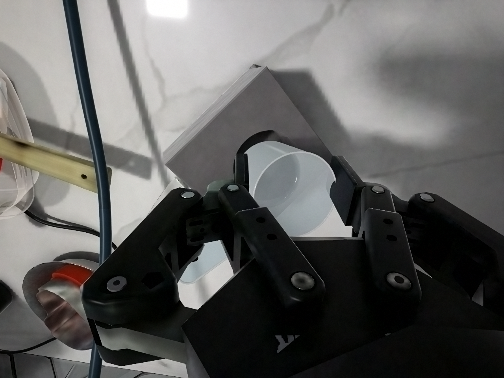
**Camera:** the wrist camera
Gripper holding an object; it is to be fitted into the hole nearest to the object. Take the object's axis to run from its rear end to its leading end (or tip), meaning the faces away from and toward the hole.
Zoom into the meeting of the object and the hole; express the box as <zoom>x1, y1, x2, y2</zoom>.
<zoom>200, 120, 340, 260</zoom>
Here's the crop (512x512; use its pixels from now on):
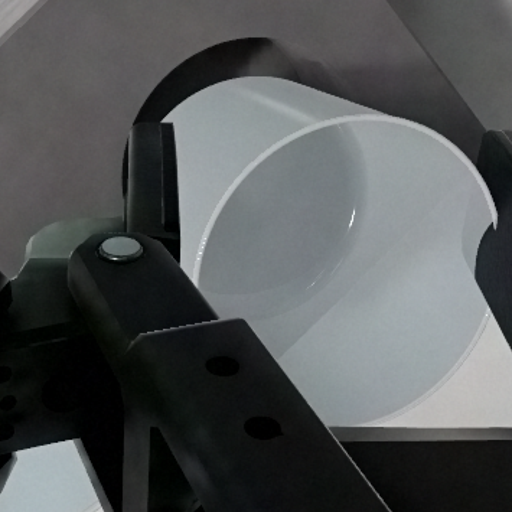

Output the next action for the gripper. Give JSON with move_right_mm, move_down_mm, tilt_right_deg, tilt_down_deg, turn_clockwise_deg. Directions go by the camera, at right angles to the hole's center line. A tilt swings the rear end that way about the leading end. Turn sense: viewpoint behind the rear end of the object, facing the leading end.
{"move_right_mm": 1.2, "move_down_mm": -5.0, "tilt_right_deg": 1, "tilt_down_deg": 1, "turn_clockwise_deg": 0}

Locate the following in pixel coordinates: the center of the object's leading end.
[246, 199]

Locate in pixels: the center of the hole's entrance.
[250, 170]

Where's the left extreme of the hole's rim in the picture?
[121, 180]

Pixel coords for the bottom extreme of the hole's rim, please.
[247, 293]

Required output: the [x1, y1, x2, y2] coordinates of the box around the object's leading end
[126, 77, 359, 314]

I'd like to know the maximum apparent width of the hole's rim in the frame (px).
265 px

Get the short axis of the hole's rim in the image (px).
238 px

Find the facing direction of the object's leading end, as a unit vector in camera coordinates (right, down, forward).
[-0.27, -0.29, 0.92]

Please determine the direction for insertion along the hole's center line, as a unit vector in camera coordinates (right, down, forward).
[-0.30, -0.31, 0.90]

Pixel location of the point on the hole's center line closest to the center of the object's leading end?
[252, 172]

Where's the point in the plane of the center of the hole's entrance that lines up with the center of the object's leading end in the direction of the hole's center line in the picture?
[243, 197]

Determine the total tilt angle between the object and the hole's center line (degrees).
2 degrees
